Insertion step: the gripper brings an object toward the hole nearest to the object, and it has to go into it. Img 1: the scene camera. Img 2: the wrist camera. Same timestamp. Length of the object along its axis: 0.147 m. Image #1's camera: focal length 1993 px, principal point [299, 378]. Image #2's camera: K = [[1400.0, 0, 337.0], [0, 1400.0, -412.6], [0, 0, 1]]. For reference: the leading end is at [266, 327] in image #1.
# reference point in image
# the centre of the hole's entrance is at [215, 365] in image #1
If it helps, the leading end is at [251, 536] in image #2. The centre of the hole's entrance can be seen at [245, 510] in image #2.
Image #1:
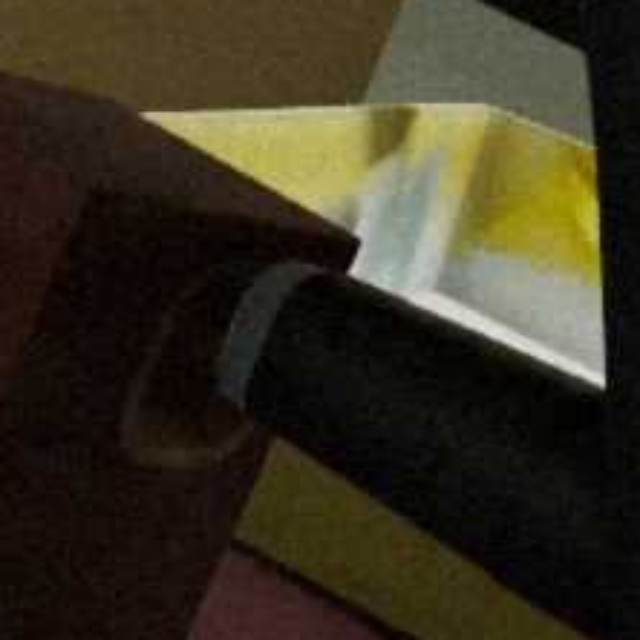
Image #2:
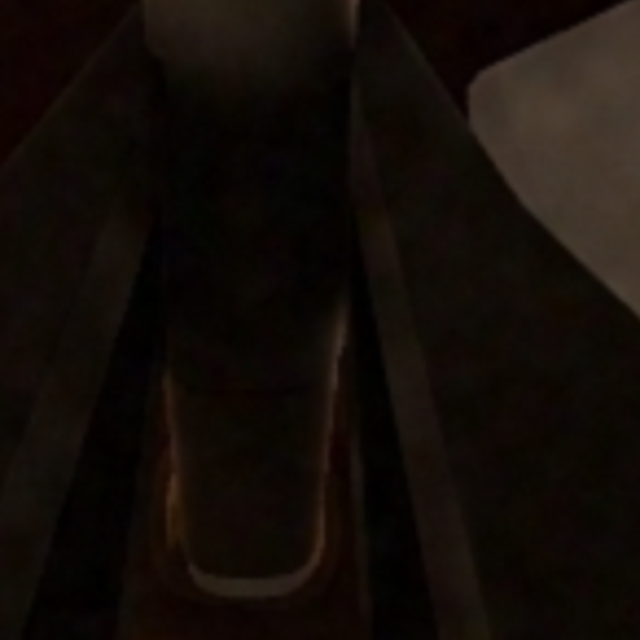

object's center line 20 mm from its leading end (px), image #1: [495, 451]
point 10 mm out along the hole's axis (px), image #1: [314, 428]
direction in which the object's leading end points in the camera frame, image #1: [-0.78, -0.43, 0.45]
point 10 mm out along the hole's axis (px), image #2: [257, 428]
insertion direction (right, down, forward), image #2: [-0.12, 0.94, 0.33]
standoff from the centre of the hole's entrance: 3.0 mm
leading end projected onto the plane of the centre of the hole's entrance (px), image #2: [247, 561]
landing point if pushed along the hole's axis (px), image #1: [236, 309]
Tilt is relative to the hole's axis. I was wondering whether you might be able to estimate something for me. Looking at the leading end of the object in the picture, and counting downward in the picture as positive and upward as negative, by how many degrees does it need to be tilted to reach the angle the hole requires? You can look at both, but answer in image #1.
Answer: -2.8°
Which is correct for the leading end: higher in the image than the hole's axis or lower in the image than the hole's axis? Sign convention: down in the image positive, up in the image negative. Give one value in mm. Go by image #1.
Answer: -4.3
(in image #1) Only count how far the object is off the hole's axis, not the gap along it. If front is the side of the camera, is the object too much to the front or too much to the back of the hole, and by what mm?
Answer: Too much to the front, 1.6 mm.
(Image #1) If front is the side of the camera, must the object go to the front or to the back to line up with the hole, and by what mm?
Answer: To the back, 1.6 mm.
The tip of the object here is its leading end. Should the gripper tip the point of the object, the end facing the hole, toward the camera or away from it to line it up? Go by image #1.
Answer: Away from it
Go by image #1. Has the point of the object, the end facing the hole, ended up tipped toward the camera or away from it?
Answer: Toward the camera
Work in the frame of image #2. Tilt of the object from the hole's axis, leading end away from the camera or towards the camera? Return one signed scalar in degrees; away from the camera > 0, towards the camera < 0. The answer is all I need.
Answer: 1.9
